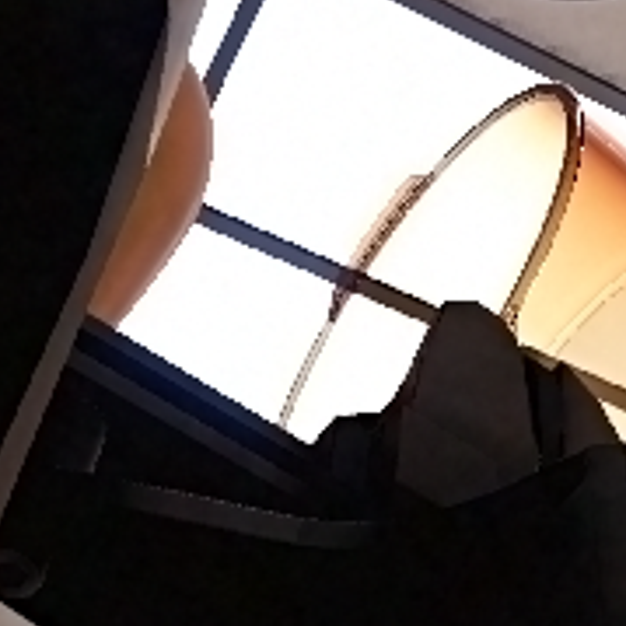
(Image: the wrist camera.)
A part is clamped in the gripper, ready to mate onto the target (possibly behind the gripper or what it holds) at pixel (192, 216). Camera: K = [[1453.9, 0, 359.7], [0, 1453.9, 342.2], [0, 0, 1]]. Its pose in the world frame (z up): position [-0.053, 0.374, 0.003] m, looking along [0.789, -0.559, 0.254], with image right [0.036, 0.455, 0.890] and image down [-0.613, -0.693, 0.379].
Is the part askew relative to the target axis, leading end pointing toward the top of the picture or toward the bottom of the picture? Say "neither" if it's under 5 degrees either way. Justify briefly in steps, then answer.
Leading end at [401, 312]
10 mm back along its center line: [453, 345]
If it were straight, that would be at [457, 336]
The difference has a component of 9.5 px toward the bottom of the picture
At about 6.37 px/mm, that's 9.5 / 6.37 = 1.5 mm
Its back end leans asin(1.5 / 10) = 9° that way, so its leading end points toward the top of the picture
Final answer: Up
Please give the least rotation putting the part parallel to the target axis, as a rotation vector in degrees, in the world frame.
[-7, 5, 0]
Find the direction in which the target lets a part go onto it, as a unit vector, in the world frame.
[0.00, 0.00, -1.00]
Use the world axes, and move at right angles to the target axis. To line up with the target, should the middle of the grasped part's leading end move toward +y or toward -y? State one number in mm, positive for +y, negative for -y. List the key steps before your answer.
Move toward the bottom of the picture ≈ -0.6 mm, along [-0.55, -0.83, 0.00]
Move further from the camera ≈ 10.1 mm, along [0.83, -0.55, 0.00]
y: -0.6 × -0.83 + 10.1 × -0.55 = -5.1 mm
Final answer: -5.1
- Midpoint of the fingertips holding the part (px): [473, 384]
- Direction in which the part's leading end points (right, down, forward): [-0.82, -0.51, -0.25]
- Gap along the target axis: 34.3 mm
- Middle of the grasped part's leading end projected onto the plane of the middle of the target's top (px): [198, 223]
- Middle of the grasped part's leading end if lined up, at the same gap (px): [387, 301]
